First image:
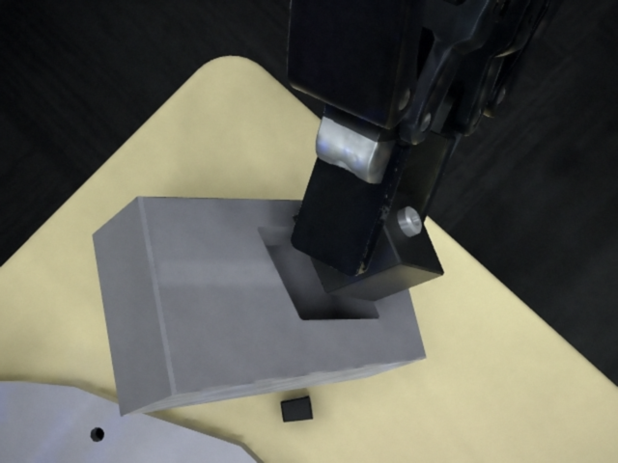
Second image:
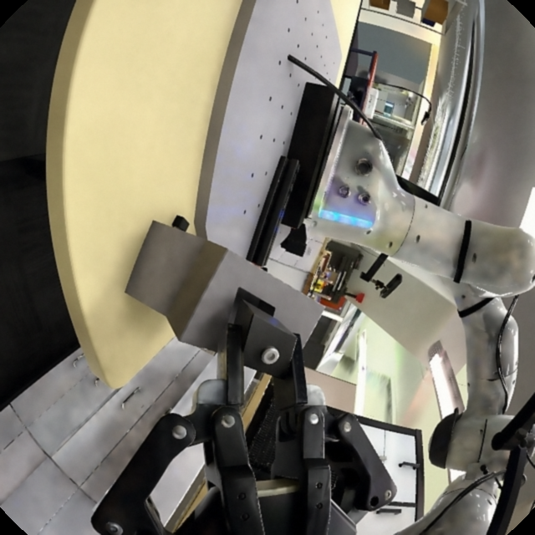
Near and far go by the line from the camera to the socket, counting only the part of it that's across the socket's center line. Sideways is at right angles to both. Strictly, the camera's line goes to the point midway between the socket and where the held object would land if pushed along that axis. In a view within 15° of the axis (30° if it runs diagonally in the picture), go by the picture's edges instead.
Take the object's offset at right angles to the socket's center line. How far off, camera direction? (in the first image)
1 mm too far from the camera.
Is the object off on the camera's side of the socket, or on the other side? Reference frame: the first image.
the other side
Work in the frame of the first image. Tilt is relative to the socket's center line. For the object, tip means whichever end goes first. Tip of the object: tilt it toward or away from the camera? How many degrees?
Away, 17°
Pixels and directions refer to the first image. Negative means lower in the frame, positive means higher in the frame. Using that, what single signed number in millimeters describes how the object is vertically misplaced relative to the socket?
+2 mm
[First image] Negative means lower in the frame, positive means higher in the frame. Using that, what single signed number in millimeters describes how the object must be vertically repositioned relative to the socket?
-2 mm
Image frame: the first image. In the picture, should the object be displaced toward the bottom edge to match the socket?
Yes
